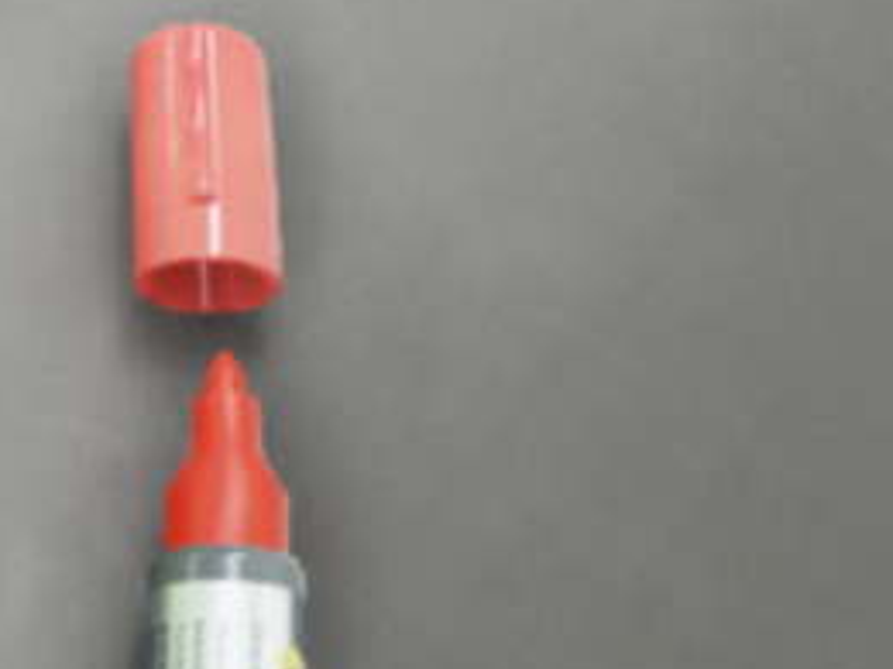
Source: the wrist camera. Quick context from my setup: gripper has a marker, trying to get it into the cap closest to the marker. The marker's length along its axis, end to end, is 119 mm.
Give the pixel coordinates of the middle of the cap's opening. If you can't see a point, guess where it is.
(207, 286)
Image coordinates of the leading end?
(224, 352)
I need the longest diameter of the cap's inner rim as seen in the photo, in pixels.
125 px
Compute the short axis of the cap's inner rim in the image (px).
48 px
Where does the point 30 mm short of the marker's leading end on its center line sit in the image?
(226, 593)
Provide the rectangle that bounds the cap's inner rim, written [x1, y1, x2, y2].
[145, 261, 269, 309]
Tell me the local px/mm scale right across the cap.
8.2
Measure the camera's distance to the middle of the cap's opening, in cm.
18.4 cm
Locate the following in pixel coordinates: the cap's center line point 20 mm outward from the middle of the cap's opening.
(211, 438)
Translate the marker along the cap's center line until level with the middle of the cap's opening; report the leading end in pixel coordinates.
(222, 278)
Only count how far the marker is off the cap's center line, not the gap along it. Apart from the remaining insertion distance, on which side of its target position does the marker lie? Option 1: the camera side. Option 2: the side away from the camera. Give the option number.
1
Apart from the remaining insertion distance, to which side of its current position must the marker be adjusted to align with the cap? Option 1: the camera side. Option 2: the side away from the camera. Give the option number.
2
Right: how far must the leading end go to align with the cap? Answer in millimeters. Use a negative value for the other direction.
-1.8
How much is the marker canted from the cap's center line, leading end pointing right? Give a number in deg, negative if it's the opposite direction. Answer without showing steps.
0
